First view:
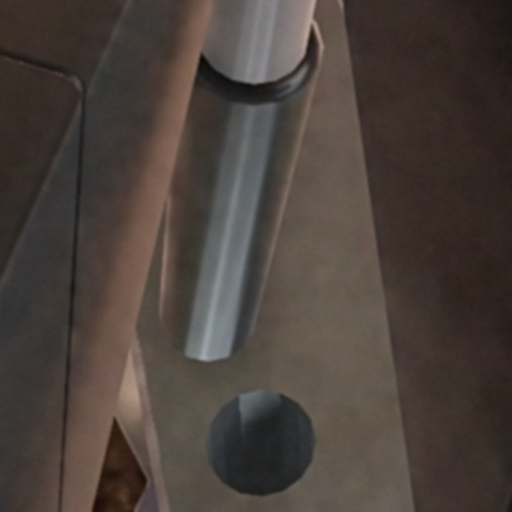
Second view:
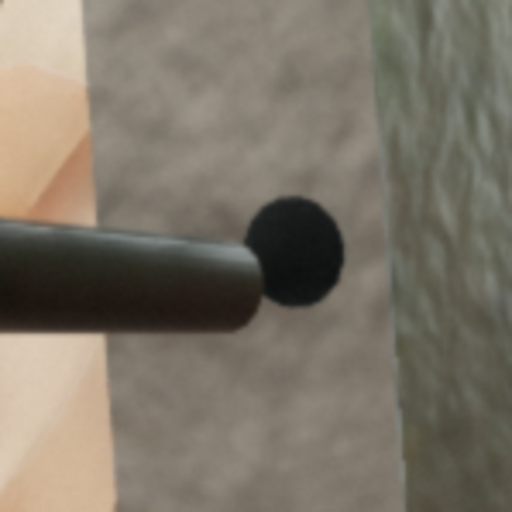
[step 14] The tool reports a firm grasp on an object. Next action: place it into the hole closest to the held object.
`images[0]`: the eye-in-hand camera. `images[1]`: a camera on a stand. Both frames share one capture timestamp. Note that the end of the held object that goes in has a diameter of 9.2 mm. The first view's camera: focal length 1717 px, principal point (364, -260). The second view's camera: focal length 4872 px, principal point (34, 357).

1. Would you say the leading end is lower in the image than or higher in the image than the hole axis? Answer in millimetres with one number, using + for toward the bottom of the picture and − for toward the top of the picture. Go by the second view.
2.2
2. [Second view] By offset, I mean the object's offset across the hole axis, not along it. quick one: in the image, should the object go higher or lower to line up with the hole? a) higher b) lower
a
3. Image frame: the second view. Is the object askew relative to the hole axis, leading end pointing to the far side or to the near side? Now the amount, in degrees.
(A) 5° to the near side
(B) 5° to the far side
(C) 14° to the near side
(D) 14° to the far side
A
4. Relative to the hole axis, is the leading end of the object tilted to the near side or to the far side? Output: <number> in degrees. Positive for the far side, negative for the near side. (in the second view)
-5
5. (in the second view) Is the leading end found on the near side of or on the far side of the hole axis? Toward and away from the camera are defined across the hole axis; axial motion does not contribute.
Near side
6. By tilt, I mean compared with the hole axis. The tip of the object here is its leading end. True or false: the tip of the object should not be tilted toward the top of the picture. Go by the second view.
False
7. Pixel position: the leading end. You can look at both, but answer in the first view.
(206, 321)
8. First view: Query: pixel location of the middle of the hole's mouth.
(260, 442)
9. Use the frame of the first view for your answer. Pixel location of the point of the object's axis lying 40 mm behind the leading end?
(248, 65)
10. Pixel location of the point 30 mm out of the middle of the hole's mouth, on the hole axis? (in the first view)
(253, 264)
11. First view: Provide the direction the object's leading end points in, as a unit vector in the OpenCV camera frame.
[-0.14, 0.69, 0.71]
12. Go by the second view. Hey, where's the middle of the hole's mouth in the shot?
(293, 252)
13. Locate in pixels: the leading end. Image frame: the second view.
(233, 287)
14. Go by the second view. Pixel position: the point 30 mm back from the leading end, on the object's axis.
(36, 277)
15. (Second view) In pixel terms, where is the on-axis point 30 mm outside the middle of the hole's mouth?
(138, 278)
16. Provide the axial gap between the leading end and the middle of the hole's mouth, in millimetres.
20.1 mm
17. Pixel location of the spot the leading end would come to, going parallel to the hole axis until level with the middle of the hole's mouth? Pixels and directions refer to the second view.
(334, 268)
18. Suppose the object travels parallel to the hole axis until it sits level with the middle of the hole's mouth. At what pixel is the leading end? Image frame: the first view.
(215, 435)
